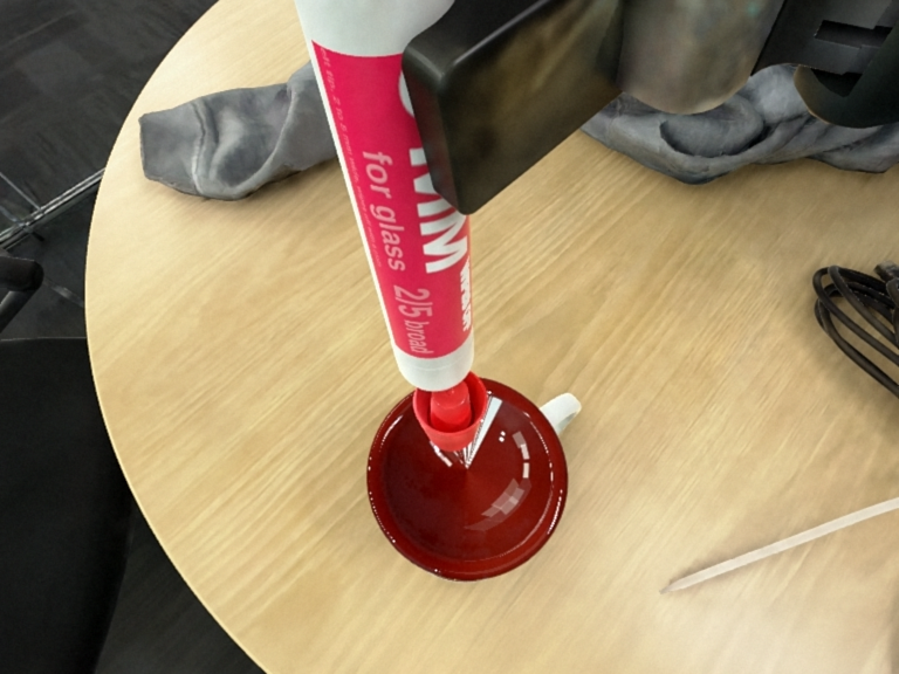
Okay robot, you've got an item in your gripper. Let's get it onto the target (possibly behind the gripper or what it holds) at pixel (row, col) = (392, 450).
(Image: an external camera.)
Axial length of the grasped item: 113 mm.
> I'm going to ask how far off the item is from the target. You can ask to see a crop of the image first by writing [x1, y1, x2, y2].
[340, 240, 530, 430]
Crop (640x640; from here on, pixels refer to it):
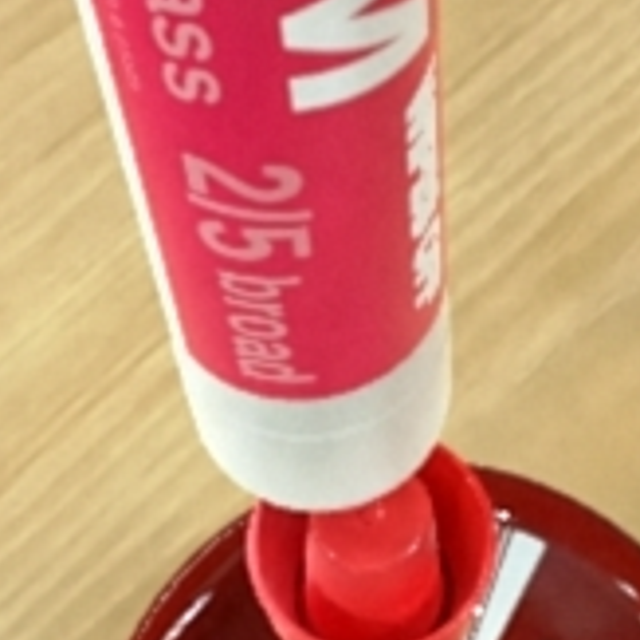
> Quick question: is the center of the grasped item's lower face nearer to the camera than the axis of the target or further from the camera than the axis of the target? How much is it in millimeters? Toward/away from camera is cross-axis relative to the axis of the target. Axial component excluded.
further, 6.9 mm
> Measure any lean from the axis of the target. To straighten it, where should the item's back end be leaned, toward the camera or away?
It should be leaned toward the camera.
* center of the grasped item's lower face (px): (322, 396)
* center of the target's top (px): (371, 513)
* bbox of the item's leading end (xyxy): [195, 285, 449, 515]
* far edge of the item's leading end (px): (312, 285)
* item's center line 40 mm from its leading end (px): (269, 48)
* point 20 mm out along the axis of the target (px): (364, 405)
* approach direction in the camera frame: [0.02, 0.43, 0.90]
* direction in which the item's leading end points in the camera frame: [0.04, 0.48, 0.88]
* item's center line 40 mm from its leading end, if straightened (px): (285, 81)
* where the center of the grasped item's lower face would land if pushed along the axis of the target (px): (326, 429)
